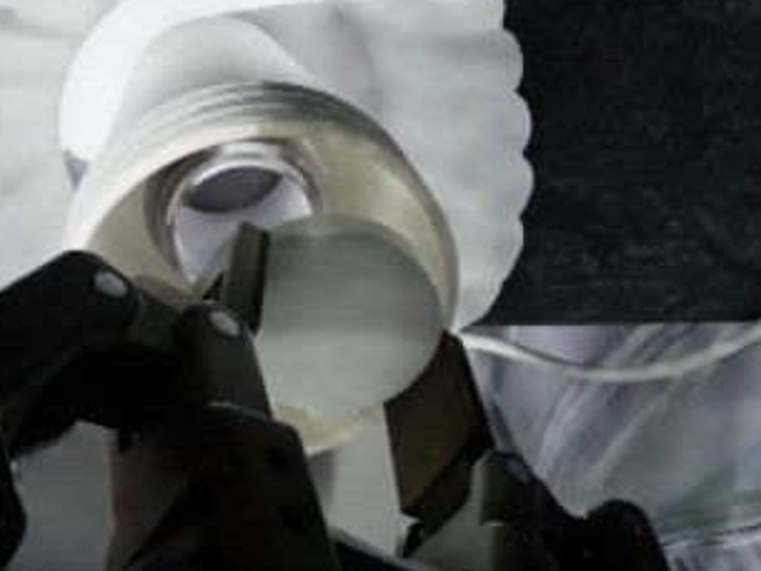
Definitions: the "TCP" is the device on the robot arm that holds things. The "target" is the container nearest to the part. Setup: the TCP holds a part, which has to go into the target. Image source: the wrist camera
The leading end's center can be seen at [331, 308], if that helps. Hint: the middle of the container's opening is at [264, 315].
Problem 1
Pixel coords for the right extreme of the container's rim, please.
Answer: [445, 255]
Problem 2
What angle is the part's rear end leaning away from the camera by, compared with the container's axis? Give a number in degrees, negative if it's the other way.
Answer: -3.4
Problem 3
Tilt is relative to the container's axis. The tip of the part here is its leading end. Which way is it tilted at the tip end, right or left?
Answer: right
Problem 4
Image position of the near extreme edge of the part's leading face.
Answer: [304, 215]
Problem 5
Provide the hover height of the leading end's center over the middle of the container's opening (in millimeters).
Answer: 7
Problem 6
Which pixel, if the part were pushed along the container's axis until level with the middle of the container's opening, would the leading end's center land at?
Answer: [324, 290]
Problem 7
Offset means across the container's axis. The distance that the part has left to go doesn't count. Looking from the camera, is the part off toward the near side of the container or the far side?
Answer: Near side
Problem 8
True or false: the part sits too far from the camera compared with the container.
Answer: False
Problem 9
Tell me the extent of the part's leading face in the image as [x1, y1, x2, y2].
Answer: [223, 212, 438, 391]
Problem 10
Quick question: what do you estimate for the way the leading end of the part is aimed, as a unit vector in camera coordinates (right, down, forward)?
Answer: [-0.02, -0.50, 0.87]
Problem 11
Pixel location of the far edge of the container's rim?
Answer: [311, 444]
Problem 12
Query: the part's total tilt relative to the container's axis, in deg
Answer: 12.1
